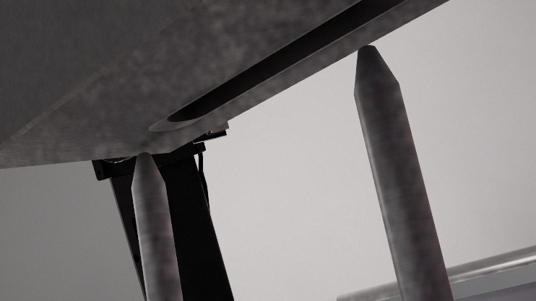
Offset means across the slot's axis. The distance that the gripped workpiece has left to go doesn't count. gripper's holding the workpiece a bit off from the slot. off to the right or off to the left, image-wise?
to the left

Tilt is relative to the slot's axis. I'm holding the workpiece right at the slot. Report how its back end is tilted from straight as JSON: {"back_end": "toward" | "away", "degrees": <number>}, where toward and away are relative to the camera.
{"back_end": "toward", "degrees": 5}

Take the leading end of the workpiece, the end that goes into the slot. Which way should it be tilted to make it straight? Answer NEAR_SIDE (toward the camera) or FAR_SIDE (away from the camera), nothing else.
NEAR_SIDE

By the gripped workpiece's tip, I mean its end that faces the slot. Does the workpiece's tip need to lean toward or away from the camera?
It needs to lean toward the camera.

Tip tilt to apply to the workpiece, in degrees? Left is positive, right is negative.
+7°

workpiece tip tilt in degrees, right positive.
7

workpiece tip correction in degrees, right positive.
-7

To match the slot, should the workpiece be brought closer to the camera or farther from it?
Closer
